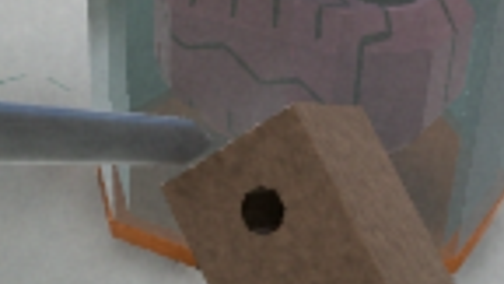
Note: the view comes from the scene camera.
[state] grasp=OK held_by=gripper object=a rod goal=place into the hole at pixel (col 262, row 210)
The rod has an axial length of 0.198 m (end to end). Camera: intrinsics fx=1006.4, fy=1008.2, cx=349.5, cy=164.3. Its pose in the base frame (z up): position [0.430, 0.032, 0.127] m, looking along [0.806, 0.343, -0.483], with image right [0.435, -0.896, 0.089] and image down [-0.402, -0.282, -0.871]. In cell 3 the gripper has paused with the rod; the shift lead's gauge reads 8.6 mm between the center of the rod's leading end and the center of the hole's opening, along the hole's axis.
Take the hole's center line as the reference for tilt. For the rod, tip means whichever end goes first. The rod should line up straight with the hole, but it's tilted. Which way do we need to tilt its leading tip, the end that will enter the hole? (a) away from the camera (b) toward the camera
b
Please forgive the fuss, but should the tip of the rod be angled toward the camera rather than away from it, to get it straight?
Yes
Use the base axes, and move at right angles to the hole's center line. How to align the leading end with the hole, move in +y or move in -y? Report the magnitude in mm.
-y, 7 mm
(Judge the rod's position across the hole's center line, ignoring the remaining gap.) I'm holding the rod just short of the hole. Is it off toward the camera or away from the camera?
It's off away from the camera.
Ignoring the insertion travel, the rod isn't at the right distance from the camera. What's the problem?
It's too far from the camera.
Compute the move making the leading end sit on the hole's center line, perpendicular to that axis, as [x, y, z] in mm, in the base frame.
[-3.3, -6.9, -7.8]
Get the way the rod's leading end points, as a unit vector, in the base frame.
[0.90, 0.01, -0.43]
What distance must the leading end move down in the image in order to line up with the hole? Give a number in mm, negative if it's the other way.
10
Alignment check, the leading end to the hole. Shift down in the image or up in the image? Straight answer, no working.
down
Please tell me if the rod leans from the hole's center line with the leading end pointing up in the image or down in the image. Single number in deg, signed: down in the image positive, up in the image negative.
2
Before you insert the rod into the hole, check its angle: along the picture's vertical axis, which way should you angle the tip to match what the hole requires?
Up
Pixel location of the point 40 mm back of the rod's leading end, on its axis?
(20, 132)
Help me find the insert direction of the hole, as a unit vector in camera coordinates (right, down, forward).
[0.37, -0.03, 0.93]
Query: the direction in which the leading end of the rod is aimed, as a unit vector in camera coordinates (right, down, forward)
[0.34, 0.00, 0.94]
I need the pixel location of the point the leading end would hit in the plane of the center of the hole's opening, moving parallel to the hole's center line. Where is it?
(235, 142)
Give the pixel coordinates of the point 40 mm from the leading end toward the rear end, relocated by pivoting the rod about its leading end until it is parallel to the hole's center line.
(13, 147)
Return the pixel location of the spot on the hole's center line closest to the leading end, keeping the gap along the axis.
(234, 215)
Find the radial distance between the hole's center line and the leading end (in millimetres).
11 mm
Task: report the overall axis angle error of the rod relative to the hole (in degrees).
3°
